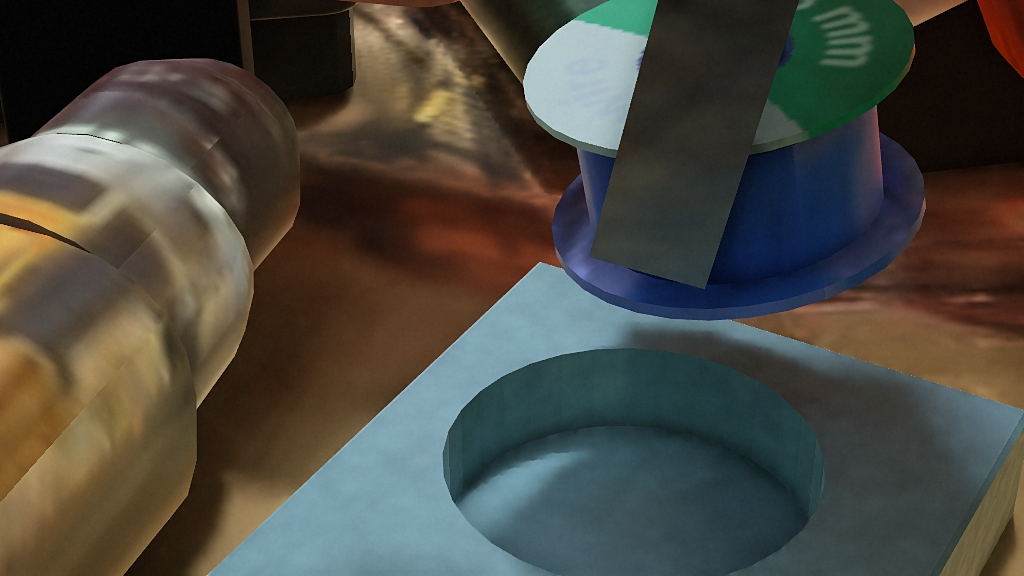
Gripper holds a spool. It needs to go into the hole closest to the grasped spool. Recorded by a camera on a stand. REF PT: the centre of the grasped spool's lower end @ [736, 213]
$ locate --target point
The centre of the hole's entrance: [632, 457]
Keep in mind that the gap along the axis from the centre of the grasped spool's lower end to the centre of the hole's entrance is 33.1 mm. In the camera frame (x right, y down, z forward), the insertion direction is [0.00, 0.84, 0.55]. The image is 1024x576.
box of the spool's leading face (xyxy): [553, 121, 924, 320]
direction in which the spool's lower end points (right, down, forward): [0.18, 0.82, 0.54]
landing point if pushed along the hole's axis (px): [723, 388]
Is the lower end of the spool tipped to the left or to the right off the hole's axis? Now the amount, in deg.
right, 10°
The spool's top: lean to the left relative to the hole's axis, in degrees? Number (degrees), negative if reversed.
10
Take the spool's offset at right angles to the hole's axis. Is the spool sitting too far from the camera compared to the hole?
Yes
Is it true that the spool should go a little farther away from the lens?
No
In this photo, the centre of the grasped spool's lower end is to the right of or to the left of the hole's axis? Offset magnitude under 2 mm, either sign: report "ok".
right
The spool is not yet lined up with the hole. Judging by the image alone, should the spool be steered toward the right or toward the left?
Toward the left
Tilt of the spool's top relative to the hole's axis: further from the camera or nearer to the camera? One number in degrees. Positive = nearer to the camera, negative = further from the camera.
1
